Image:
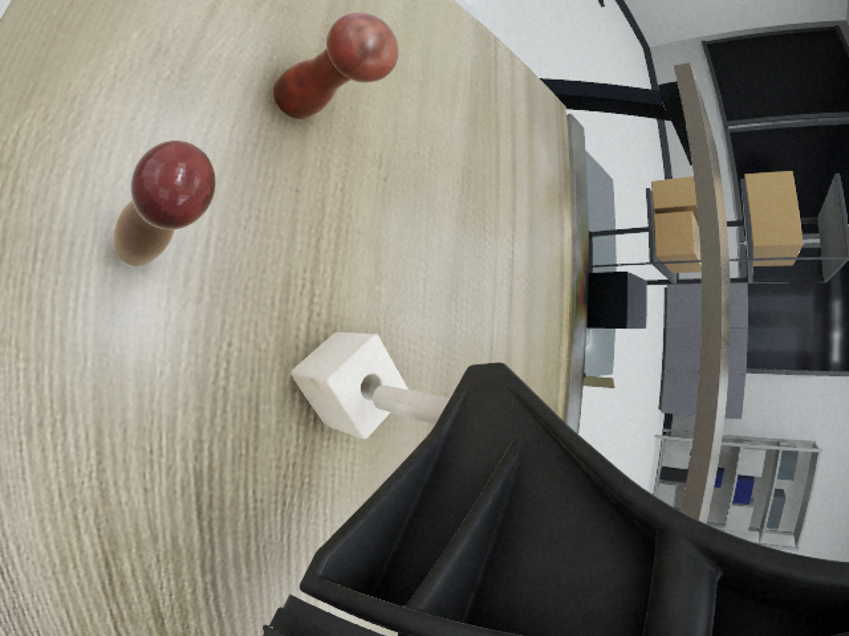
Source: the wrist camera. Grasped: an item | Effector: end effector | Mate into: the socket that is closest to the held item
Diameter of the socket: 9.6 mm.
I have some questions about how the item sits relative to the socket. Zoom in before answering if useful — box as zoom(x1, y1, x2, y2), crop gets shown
zoom(330, 310, 470, 450)
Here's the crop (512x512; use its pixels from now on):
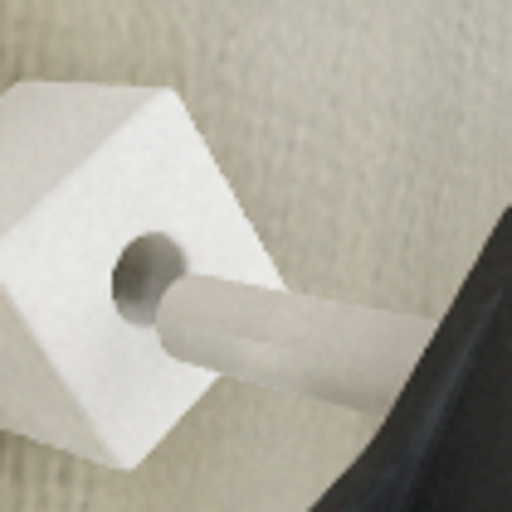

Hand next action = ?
Move the item 2.8 mm up in the image and 3.6 mm farther from the camera. Then guide it straight in.

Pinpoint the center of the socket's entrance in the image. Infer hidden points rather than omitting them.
[154, 281]

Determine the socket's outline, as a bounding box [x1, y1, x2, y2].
[114, 232, 192, 330]

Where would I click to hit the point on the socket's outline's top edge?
[164, 233]

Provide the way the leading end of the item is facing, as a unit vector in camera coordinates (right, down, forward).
[-0.71, -0.02, 0.70]

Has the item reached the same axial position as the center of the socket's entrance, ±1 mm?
no

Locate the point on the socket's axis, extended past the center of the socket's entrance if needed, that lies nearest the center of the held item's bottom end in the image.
[222, 295]

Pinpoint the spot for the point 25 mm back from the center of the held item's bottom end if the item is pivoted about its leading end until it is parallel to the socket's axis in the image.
[382, 358]

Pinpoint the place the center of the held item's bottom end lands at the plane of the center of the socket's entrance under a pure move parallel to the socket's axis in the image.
[122, 302]
